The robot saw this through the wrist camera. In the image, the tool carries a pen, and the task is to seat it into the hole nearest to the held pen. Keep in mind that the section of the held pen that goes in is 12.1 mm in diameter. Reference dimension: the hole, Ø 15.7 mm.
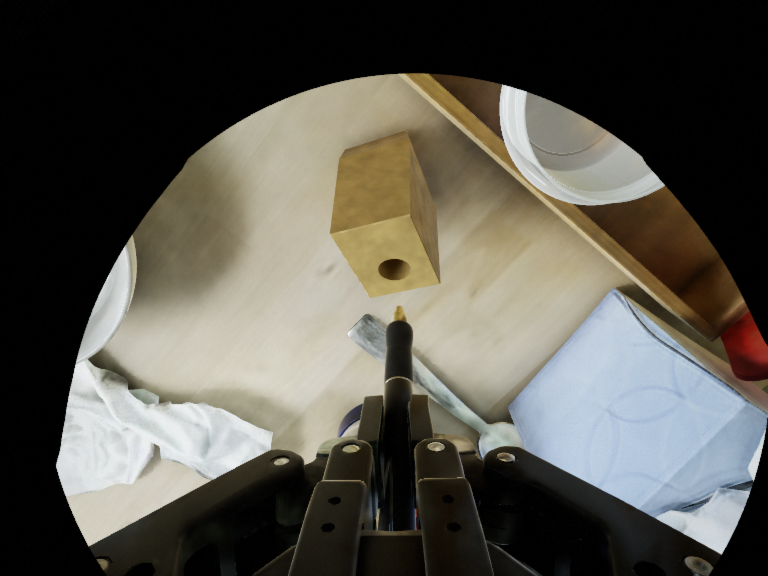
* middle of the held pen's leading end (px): (399, 307)
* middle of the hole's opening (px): (394, 269)
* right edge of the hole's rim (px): (411, 269)
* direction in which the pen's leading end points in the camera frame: [0.03, -0.63, 0.78]
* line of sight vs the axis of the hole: 49.4°
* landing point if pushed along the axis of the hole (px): (399, 272)
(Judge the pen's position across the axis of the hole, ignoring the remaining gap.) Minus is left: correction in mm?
-2.5 mm
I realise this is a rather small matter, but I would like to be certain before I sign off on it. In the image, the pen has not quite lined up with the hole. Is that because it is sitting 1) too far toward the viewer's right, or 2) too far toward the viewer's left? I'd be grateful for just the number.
1
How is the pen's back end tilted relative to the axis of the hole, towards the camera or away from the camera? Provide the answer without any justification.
towards
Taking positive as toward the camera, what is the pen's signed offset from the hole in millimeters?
-2.2 mm
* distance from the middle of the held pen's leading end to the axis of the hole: 3.3 mm
